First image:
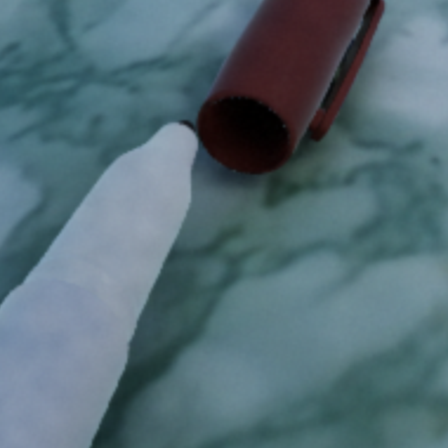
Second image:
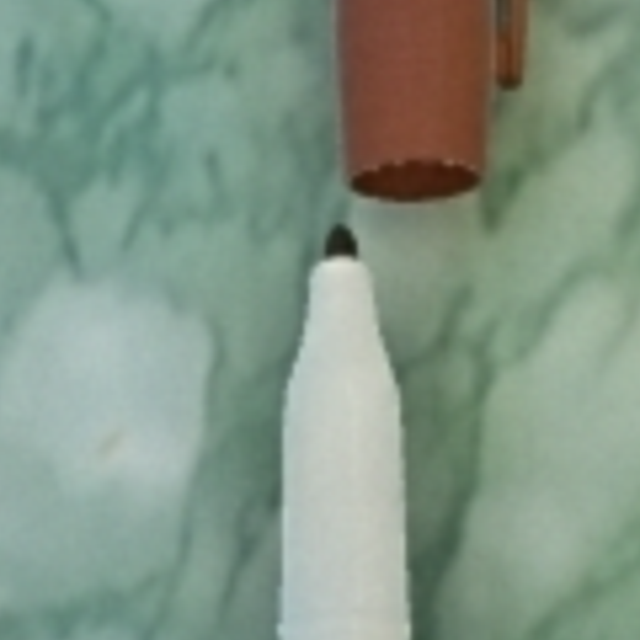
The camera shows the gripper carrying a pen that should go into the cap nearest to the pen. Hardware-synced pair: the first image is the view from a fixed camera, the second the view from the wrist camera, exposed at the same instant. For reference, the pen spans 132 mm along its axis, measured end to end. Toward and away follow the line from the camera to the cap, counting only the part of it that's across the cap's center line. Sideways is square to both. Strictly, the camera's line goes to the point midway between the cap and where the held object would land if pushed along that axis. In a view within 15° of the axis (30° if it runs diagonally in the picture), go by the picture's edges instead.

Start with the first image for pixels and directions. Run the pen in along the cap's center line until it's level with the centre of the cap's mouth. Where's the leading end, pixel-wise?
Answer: [198, 107]
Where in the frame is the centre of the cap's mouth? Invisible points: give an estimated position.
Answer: [244, 135]
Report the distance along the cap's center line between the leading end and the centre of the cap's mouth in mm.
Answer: 3.1 mm
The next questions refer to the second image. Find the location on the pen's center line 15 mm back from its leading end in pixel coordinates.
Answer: [342, 424]
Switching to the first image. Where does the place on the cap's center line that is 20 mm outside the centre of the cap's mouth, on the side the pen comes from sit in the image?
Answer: [175, 269]
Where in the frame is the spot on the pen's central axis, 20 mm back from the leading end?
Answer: [120, 235]
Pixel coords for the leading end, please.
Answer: [188, 125]
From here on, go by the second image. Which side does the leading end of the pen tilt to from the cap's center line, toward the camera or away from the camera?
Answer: Away
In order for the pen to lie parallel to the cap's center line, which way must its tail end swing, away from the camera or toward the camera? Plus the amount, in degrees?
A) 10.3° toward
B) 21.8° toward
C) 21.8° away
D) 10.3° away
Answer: D
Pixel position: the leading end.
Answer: [340, 225]
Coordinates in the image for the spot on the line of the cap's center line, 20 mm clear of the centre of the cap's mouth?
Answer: [418, 459]
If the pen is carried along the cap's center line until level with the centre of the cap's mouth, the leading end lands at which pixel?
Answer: [340, 182]
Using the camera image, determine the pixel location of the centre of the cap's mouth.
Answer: [415, 182]
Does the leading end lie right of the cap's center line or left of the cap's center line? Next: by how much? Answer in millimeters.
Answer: Left, 5.4 mm
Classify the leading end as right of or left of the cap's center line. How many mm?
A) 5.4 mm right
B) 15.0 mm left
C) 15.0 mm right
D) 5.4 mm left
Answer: D
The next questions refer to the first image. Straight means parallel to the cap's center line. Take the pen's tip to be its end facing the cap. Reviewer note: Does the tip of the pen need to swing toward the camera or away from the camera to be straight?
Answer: The tip needs to swing 10.3° toward the camera.
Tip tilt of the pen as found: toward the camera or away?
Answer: As found, the tip is tilted 10.3° away from the camera.
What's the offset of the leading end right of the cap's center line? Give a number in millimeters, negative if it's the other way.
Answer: -5.5
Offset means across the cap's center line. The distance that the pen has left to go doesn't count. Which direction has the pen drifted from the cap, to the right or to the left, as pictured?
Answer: It has drifted to the left.
